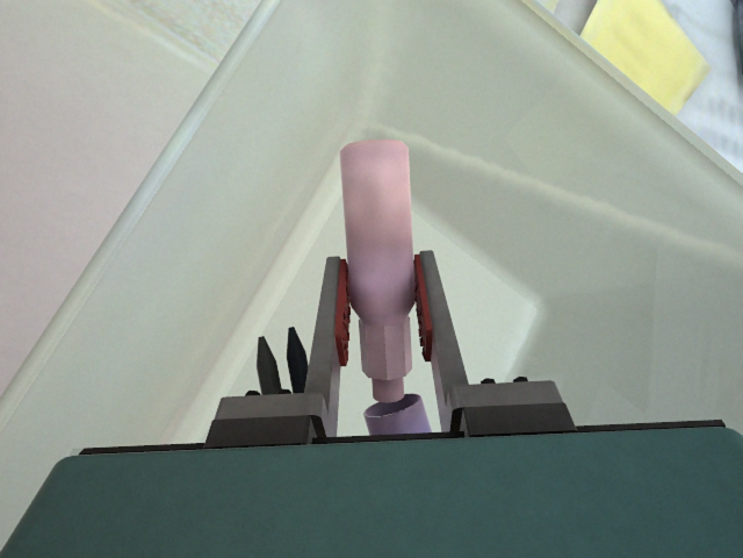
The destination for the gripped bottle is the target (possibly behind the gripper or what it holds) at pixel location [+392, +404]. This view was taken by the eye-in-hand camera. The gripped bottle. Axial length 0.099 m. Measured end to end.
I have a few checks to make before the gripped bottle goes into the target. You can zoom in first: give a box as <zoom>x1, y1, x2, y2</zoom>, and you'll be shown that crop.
<zoom>270, 290, 470, 490</zoom>
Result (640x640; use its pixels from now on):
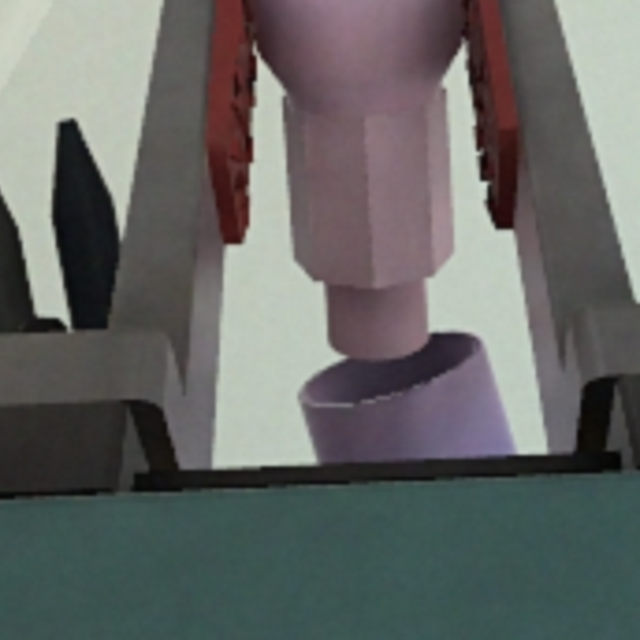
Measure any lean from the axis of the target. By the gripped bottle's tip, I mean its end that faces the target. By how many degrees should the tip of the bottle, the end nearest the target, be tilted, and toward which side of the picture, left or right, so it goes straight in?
12° to the right
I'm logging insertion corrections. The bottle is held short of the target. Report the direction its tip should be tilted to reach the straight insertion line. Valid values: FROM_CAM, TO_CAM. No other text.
TO_CAM
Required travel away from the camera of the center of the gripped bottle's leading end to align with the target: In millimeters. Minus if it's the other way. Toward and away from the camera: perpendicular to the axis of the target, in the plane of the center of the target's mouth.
+5
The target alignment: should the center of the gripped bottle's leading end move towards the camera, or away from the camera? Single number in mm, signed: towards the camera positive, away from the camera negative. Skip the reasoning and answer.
-5
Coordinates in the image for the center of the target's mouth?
(390,367)
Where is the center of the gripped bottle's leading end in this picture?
(378,336)
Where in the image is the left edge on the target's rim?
(306,393)
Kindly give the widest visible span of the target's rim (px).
172 px
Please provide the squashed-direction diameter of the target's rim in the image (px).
48 px
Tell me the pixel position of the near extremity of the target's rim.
(398,392)
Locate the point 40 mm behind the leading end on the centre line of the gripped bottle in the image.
(360,34)
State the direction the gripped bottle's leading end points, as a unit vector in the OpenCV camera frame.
[0.06, 0.98, 0.17]
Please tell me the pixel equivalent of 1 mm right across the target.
7.6
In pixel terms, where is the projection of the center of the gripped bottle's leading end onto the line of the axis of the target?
(378,326)
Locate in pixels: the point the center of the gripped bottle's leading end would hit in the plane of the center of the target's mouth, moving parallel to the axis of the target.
(391,378)
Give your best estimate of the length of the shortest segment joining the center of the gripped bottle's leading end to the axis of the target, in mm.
5 mm
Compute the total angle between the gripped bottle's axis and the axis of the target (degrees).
18°
